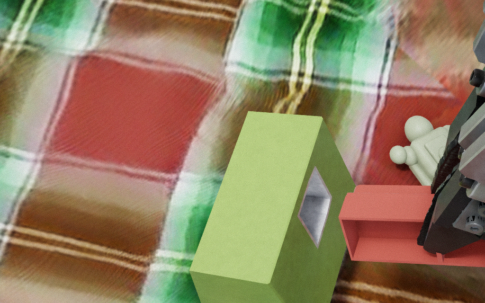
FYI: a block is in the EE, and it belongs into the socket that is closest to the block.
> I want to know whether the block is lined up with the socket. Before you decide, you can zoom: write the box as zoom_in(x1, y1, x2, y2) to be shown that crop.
zoom_in(260, 90, 470, 300)
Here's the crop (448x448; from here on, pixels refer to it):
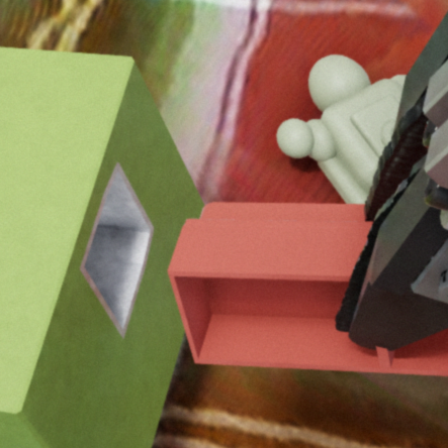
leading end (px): [194, 279]
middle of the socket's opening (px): [119, 249]
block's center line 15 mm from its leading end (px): [278, 282]
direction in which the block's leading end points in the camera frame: [-0.91, 0.00, 0.42]
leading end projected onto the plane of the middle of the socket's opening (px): [112, 269]
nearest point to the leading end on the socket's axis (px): [200, 259]
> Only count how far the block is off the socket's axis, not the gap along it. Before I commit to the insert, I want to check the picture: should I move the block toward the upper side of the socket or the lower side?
Move it toward the upper side in the picture.
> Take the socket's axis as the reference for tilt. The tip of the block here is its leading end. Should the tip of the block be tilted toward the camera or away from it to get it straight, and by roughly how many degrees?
Away from the camera, 2°
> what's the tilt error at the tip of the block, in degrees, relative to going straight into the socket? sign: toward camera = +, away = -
+2°
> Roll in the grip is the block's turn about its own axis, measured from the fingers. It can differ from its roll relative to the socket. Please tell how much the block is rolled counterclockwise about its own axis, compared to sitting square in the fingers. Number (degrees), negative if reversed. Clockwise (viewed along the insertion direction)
-11
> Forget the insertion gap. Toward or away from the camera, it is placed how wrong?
Too much toward the camera
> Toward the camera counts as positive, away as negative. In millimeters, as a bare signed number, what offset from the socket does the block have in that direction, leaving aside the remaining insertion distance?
2.1
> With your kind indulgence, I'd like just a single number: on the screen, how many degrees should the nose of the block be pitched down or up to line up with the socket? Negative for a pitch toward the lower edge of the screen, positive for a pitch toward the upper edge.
+5°
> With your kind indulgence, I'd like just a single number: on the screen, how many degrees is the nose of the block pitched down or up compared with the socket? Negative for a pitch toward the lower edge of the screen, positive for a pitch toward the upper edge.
-5°
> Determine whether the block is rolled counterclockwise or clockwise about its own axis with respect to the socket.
clockwise
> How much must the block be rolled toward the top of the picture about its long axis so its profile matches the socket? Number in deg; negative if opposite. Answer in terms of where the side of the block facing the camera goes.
-17
